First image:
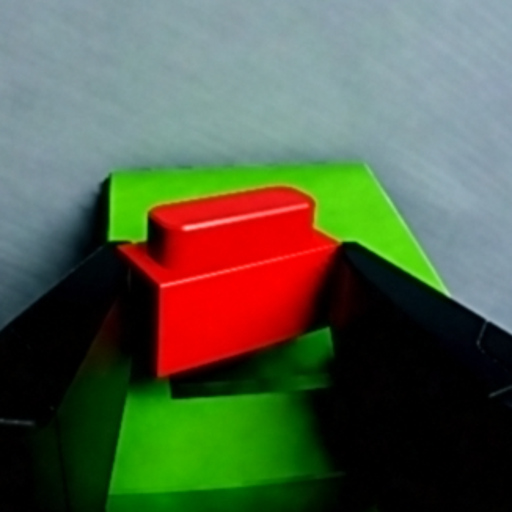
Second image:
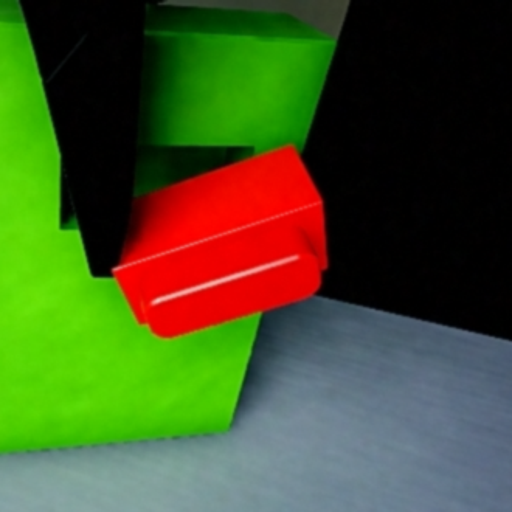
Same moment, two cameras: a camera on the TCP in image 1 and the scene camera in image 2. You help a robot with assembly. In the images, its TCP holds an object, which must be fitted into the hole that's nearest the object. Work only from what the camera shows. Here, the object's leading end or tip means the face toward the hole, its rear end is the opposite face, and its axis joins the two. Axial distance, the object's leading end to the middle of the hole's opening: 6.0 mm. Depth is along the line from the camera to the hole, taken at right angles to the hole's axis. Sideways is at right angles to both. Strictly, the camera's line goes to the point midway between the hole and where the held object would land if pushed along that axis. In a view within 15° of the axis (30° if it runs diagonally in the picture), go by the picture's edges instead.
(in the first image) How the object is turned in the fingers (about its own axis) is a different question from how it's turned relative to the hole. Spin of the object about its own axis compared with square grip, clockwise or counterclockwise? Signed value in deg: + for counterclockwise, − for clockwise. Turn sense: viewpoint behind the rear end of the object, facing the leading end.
28
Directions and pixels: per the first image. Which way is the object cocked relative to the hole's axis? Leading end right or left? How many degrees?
0°
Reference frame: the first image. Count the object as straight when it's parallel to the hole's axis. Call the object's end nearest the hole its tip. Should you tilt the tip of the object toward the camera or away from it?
away
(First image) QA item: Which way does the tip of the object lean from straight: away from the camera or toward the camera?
The tip leans 10° toward the camera.
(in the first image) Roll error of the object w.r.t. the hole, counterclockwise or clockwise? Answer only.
counterclockwise
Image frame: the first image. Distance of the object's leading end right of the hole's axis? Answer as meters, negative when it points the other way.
-0.0076
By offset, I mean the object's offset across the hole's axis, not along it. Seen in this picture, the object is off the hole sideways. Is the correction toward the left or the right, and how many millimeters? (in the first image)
Toward the right, 7.6 mm
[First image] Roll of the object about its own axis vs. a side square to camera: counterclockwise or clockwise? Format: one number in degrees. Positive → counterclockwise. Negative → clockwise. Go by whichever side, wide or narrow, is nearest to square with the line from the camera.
34
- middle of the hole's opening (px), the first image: [270, 357]
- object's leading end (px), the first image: [226, 330]
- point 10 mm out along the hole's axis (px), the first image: [275, 311]
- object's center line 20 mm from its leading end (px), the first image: [233, 215]
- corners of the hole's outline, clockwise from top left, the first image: [165, 332], [354, 319], [380, 382], [171, 399]
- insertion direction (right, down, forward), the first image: [0.01, 0.87, 0.50]
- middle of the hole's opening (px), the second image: [156, 189]
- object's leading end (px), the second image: [204, 208]
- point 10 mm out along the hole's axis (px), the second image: [168, 216]
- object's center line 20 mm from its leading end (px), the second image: [232, 290]
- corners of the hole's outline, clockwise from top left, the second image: [59, 143], [255, 146], [237, 227], [59, 230]
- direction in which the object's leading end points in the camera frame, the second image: [-0.13, -0.74, 0.66]
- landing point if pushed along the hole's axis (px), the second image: [195, 193]
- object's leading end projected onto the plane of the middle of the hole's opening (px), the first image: [225, 357]
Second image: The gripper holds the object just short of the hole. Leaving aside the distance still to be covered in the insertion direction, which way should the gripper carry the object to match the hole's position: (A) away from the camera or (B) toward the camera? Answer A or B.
B
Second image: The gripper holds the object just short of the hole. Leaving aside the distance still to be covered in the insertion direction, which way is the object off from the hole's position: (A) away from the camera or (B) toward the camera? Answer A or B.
A
